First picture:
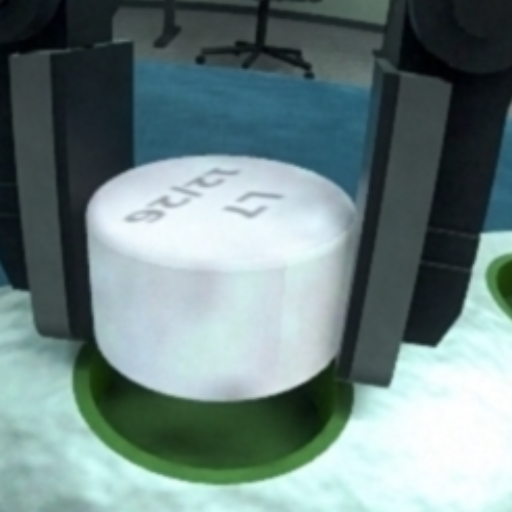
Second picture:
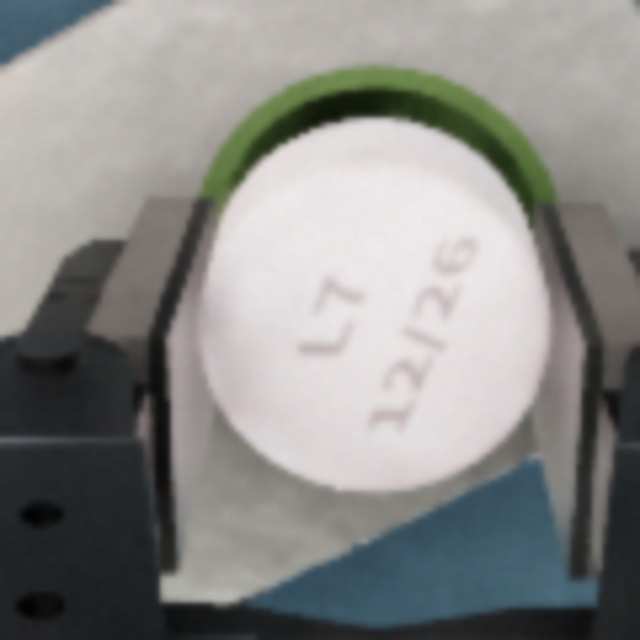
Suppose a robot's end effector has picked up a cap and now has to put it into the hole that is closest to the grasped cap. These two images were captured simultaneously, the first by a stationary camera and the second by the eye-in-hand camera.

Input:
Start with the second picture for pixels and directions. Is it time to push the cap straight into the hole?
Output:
No. Swing the cap's tail end 4 degrees left and 3 degrees up in the image, pivoting on its leading end. Then guide it straight in.

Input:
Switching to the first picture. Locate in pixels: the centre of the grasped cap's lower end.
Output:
(218, 320)

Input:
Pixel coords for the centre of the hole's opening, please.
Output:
(214, 370)

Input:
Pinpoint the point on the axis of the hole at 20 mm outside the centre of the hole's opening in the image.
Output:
(226, 245)

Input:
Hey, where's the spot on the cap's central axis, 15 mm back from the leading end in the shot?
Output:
(220, 214)

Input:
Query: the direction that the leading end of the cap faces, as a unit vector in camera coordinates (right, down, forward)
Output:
[-0.02, 0.80, 0.60]

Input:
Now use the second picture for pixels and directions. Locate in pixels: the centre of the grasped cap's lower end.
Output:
(374, 275)

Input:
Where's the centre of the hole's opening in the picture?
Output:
(377, 251)

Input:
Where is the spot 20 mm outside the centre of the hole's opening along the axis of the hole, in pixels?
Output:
(365, 303)

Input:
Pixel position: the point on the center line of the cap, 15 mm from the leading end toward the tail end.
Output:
(376, 325)

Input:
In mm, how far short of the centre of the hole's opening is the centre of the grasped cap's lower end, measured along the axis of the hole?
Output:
8 mm

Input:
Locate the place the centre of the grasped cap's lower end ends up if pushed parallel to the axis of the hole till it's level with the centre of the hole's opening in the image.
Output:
(378, 254)

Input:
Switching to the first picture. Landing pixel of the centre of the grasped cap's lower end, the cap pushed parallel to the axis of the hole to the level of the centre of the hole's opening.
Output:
(214, 368)
